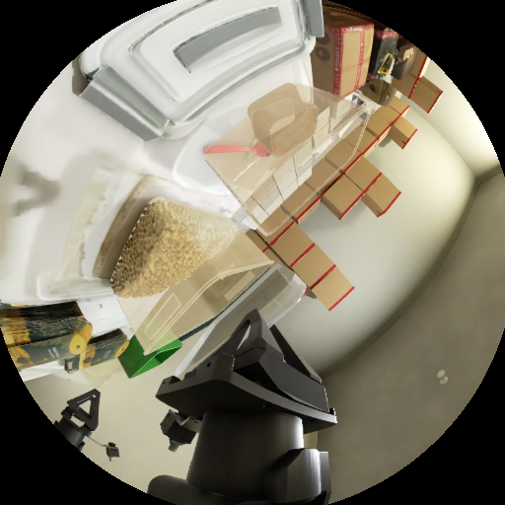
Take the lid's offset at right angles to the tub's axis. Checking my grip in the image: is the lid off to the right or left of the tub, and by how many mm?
Right, 17.7 mm

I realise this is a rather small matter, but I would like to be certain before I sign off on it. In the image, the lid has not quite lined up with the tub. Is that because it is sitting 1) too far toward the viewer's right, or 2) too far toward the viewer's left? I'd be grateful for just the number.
1

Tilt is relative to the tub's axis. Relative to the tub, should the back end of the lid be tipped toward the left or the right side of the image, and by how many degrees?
Toward the left side, 5.2 degrees

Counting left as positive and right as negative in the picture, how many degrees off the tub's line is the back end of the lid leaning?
-5.2°

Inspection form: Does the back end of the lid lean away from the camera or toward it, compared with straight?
The back end leans 9.3° away from the camera.

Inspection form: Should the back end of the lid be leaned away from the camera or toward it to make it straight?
The back end should be leaned 9.3° toward the camera.
